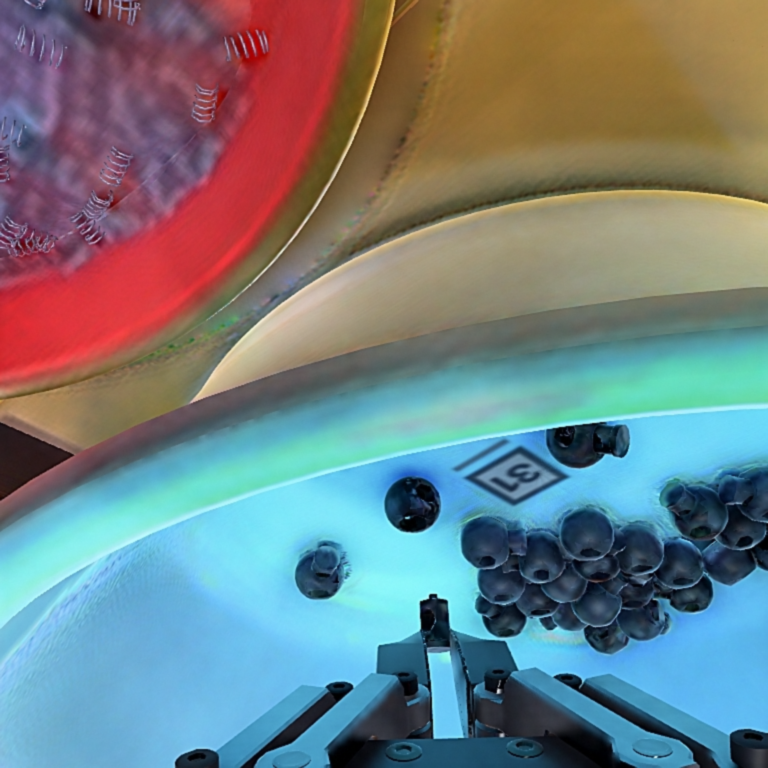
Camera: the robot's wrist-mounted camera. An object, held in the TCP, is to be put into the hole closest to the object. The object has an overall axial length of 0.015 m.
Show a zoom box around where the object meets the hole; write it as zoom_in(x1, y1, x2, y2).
zoom_in(310, 430, 560, 680)
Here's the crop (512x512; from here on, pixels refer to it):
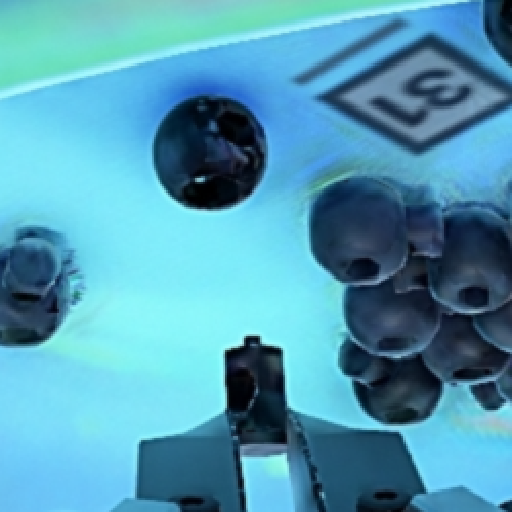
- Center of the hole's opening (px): (211, 192)
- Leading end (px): (252, 337)
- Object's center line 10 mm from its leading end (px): (256, 410)
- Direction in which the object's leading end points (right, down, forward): [-0.03, -0.87, 0.49]
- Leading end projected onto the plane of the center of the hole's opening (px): (241, 177)
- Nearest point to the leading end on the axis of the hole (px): (220, 350)
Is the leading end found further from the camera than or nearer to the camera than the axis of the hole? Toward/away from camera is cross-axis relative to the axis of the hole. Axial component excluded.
Nearer
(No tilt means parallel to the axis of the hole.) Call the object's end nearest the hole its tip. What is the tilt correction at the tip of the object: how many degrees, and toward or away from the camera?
12° away from the camera
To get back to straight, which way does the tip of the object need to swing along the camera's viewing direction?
Away from the camera
